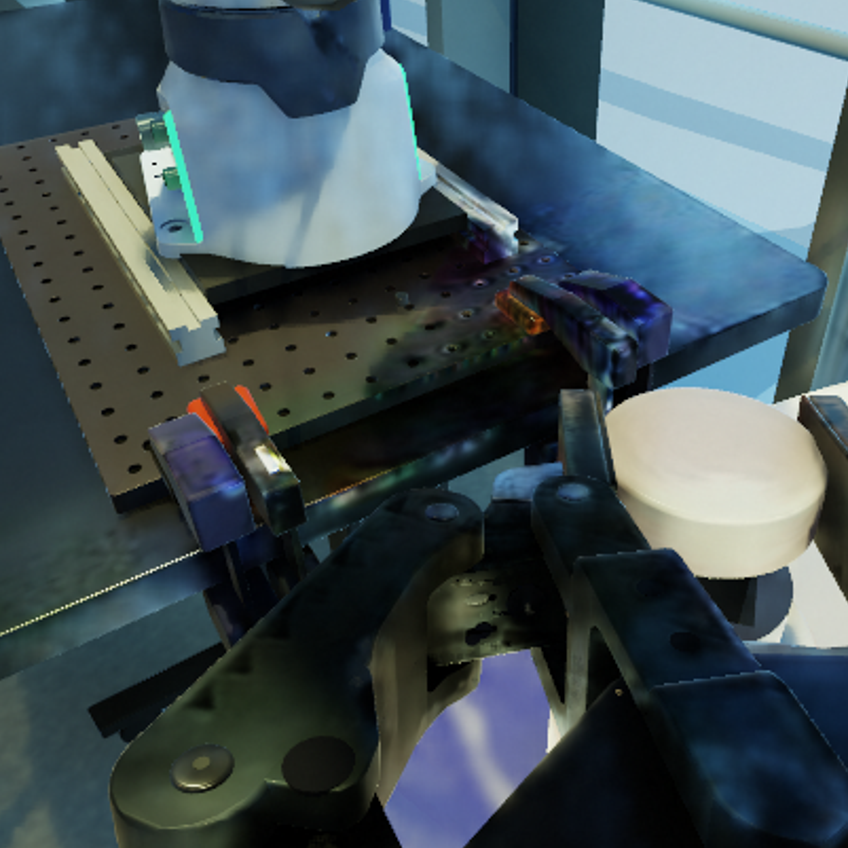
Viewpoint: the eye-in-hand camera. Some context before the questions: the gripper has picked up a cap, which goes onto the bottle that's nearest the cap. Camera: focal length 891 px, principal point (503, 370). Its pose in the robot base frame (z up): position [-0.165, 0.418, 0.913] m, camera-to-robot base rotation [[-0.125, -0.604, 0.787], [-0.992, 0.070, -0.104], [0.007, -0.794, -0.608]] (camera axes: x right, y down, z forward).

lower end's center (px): (701, 501)
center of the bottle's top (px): (702, 572)
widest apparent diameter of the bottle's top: 182 px
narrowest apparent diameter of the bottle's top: 132 px
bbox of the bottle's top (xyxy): [614, 508, 792, 647]
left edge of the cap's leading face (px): (592, 478)
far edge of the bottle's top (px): (715, 511)
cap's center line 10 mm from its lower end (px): (708, 456)
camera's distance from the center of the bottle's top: 18.5 cm
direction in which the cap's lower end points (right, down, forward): [-0.02, 0.86, 0.51]
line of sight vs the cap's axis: 52°
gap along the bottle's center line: 22.7 mm
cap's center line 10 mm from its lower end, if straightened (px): (709, 460)
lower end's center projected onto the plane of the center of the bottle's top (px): (684, 583)
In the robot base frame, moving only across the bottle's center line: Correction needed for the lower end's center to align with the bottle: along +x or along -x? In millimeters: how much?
+x, 2.1 mm
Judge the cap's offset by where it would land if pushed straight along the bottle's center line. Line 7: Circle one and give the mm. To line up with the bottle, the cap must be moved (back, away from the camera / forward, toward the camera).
Back, away from the camera, 3.8 mm
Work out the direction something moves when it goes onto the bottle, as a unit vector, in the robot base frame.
[0.00, 0.00, -1.00]
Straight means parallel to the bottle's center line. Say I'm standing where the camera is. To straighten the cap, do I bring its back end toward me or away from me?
Toward
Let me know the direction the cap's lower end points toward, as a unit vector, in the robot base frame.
[-0.11, 0.03, -0.99]
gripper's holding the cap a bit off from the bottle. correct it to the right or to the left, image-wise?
to the right
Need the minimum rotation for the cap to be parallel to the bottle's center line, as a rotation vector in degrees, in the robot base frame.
[-2, -6, 0]
